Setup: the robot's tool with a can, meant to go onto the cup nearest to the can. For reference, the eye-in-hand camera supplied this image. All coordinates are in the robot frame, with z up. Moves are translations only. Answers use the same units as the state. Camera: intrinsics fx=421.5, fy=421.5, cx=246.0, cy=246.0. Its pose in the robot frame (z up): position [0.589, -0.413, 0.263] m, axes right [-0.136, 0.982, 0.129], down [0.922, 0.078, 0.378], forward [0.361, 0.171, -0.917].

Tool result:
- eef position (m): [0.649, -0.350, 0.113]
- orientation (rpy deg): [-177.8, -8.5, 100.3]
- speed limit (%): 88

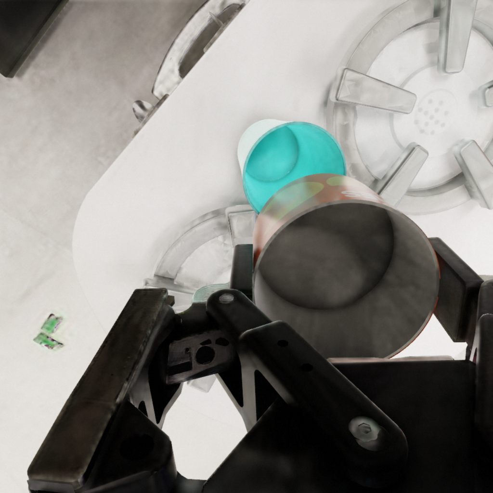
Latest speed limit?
88%
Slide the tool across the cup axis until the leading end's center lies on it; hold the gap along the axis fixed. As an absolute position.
[0.621, -0.366, 0.113]
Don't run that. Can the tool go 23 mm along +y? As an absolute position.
[0.649, -0.327, 0.113]
